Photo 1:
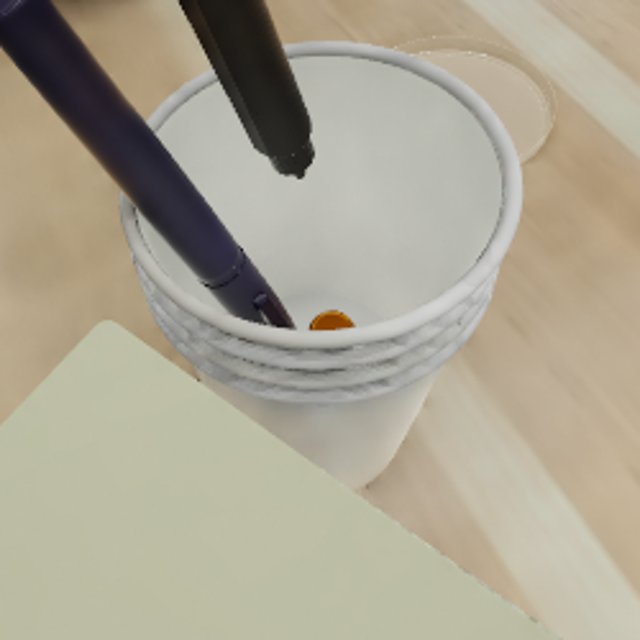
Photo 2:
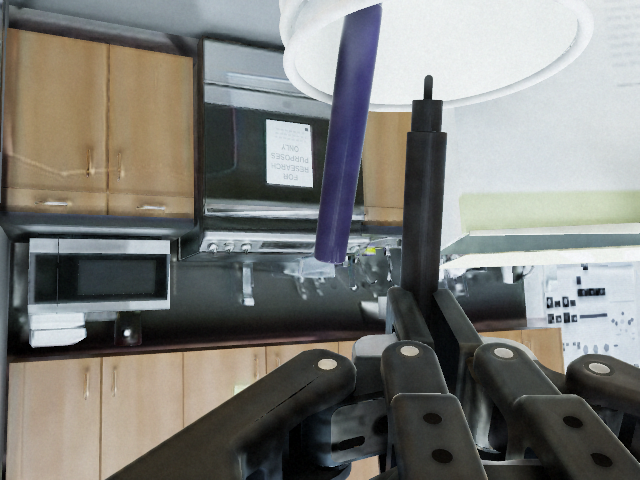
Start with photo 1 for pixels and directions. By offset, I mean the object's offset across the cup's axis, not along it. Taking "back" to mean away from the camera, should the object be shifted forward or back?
back

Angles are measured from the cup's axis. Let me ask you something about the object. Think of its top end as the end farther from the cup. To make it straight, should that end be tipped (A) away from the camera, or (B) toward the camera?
A

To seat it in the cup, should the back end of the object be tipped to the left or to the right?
right

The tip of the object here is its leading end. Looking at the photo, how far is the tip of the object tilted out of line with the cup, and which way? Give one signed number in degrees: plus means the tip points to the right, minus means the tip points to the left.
12.5°

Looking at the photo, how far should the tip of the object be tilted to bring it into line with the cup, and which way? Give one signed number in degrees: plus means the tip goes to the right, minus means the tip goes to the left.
-12.5°

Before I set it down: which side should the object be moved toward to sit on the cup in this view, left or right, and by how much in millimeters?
Right, 2.4 millimeters
